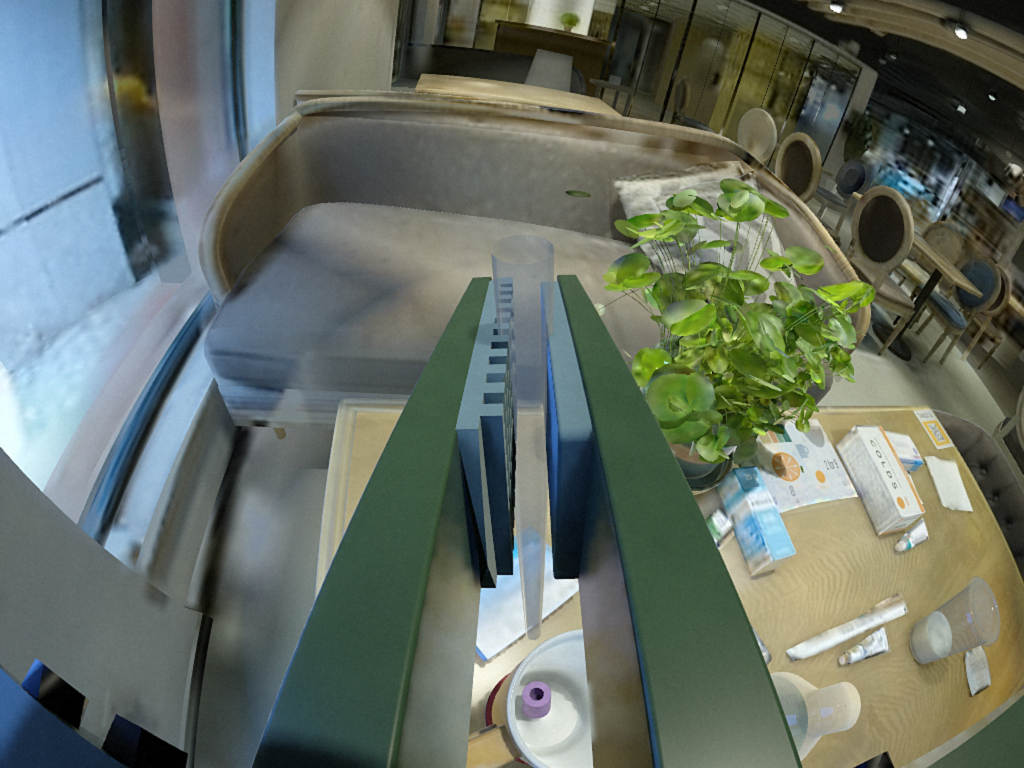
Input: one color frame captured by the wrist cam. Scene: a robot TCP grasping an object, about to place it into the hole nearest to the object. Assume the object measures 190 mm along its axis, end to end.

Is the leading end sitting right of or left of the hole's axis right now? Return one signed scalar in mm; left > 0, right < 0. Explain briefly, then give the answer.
Leading end at x=533, y=633, hole at x=536, y=694
Gap along the axis ≈ 110.6 mm
Pushed straight in, it lands at x=536, y=693
Its miss has a component of 0.3 px right
Scale that way ≈ 1.49 px/mm
Offset = 0.3 / 1.49 = 0.2 mm
Answer: -0.2
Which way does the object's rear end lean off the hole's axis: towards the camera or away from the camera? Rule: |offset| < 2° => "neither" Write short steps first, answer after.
If it were straight, the object would be seen about 23° from end-on
It's seen about 12° from end-on
Its rear end leans 23 - 12 = 11° towards the camera, so its leading end points away from the camera
Answer: Towards
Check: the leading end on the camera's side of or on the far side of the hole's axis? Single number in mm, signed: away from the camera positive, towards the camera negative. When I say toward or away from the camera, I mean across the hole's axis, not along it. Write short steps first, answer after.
Leading end at x=533, y=633, hole at x=536, y=694
Gap along the axis ≈ 110.6 mm
Pushed straight in, it lands at x=536, y=693
Its miss has a component of 0.2 px away from the camera
Scale that way ≈ 1.32 px/mm
Offset = 0.2 / 1.32 = 0.2 mm
Answer: +0.2
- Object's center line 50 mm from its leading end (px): x=532, y=606
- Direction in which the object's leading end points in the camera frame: [0.05, 0.69, 0.72]
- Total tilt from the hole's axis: 12°
